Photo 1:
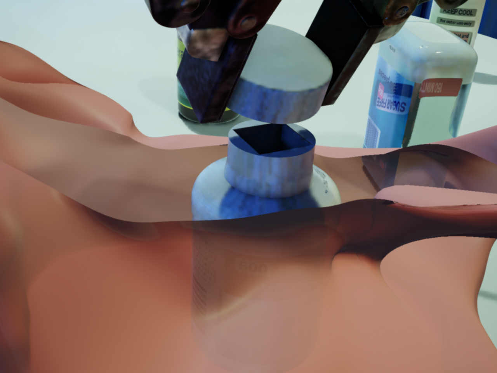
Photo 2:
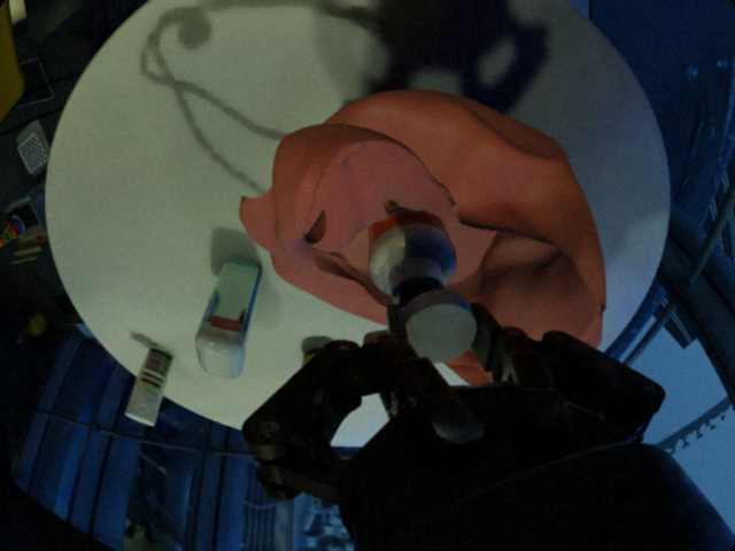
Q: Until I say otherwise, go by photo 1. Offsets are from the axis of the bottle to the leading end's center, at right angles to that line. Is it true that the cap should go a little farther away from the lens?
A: Yes
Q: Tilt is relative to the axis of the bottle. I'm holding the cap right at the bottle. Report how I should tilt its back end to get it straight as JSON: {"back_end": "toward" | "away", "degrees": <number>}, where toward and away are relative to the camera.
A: {"back_end": "away", "degrees": 12.1}
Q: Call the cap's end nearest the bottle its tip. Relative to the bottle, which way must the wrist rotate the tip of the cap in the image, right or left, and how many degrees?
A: Right, 9.9 degrees
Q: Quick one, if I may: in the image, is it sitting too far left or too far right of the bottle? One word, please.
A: left
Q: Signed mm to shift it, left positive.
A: -4 mm
